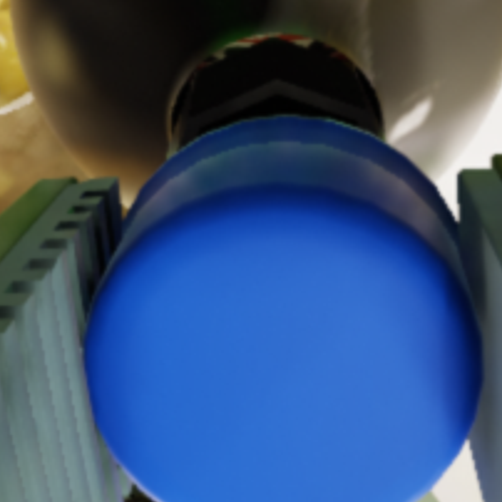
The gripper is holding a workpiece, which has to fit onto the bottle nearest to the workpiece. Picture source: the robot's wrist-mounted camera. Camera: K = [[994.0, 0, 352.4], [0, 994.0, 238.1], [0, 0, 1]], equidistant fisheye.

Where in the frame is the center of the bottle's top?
(281, 195)

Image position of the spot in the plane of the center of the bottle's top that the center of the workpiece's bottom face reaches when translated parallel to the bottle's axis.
(281, 195)

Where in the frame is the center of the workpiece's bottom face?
(290, 291)

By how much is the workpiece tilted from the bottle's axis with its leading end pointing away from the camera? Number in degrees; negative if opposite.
10

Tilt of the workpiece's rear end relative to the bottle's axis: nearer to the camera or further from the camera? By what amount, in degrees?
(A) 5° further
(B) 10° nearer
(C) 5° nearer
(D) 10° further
B

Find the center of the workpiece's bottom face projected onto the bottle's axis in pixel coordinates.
(289, 291)

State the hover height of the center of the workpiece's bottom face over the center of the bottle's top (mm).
19.1 mm

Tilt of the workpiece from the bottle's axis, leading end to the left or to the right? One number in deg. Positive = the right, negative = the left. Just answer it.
4

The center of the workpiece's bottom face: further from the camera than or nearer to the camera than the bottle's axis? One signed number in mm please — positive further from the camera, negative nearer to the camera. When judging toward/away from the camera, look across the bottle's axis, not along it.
0.0

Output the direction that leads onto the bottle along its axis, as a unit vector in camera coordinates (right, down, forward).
[-0.10, -0.48, 0.87]
